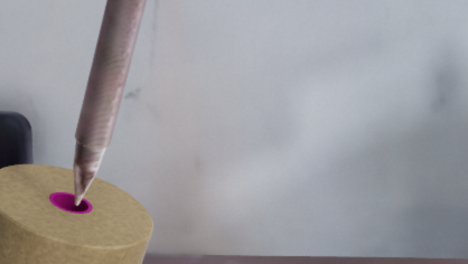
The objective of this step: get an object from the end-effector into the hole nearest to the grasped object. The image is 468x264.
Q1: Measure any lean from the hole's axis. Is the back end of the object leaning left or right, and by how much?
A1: Left, 3°

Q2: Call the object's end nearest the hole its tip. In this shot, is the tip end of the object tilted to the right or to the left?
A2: It's tilted to the right.

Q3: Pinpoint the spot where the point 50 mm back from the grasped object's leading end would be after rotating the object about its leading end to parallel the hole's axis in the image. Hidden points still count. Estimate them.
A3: (128, 37)

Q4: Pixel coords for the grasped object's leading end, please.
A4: (76, 204)

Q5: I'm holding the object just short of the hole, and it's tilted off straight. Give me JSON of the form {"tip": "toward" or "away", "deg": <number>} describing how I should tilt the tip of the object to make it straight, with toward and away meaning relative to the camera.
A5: {"tip": "toward", "deg": 6}

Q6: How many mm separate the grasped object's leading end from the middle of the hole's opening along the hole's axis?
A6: 3 mm

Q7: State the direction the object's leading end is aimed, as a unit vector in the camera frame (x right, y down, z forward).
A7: [-0.27, 0.88, 0.40]

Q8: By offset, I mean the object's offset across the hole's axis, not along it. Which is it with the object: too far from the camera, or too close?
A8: Too close to the camera, 8 mm.

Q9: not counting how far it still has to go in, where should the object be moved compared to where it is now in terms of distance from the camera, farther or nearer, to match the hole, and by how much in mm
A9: farther, 8 mm

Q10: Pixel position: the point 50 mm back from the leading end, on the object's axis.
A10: (117, 40)

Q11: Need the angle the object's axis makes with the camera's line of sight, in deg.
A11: 60 degrees

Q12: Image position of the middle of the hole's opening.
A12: (70, 202)

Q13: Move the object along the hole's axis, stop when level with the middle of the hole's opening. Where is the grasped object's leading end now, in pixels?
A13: (73, 215)
